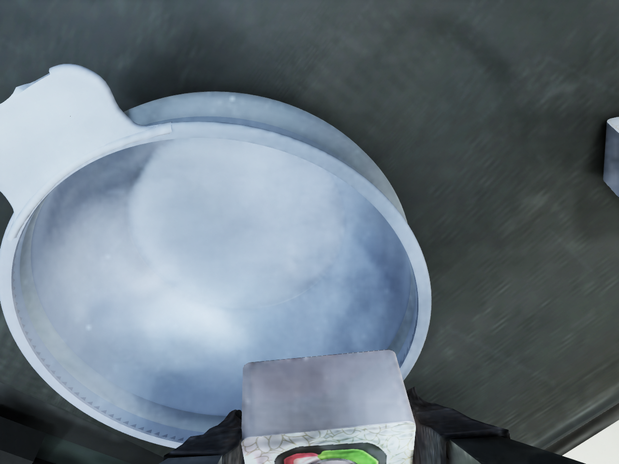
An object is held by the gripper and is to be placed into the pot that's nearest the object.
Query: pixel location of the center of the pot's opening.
(219, 323)

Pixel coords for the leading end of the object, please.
(321, 402)

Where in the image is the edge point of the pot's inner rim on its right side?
(417, 335)

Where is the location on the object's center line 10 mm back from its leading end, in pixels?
(325, 434)

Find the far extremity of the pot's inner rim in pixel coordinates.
(219, 445)

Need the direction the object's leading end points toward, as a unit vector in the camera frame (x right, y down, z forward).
[-0.08, -0.56, 0.83]

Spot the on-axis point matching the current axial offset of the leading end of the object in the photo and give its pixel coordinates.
(210, 370)

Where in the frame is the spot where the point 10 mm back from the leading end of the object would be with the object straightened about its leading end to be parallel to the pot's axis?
(322, 434)

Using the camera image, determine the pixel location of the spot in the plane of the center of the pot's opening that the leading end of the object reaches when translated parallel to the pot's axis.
(320, 354)

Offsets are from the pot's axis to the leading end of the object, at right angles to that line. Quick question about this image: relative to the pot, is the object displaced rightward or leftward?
It's displaced rightward.

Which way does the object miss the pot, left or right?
right

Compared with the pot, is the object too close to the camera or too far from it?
Too far

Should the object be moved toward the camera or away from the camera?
toward the camera

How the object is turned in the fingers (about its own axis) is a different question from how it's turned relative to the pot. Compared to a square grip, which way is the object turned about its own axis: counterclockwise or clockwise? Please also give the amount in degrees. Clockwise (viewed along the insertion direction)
2 degrees counterclockwise

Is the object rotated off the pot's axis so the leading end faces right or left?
left

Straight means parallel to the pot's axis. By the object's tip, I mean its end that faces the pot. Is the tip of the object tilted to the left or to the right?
The tip is tilted to the left.
